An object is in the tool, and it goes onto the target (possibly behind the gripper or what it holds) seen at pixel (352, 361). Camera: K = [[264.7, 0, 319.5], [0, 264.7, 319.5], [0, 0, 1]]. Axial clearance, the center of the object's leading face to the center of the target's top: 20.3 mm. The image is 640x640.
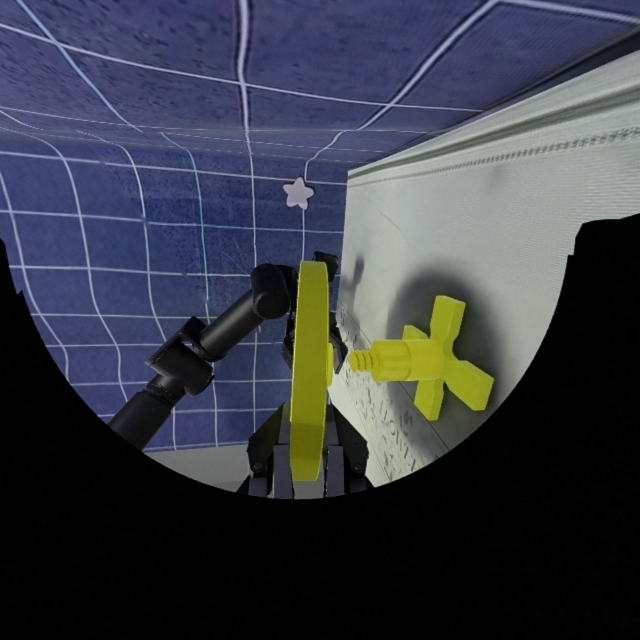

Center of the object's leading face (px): (330, 364)
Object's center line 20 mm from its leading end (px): (310, 363)
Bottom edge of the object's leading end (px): (330, 386)
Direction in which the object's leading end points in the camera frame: [1.00, 0.05, 0.07]
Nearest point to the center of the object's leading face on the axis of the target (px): (332, 361)
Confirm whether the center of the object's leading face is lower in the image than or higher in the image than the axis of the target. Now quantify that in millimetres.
2.6 mm lower
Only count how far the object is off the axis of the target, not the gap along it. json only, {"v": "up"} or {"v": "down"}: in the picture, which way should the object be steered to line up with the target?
{"v": "up"}
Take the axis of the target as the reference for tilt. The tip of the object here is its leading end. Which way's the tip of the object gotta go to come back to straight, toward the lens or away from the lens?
Away
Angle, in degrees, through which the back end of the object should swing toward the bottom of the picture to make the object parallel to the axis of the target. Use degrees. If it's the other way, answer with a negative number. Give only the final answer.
4
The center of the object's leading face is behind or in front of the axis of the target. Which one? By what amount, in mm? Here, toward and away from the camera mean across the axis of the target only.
Unclear from this view: somewhere between 3.0 mm behind and 16.0 mm behind. A closer look or another angle would help.
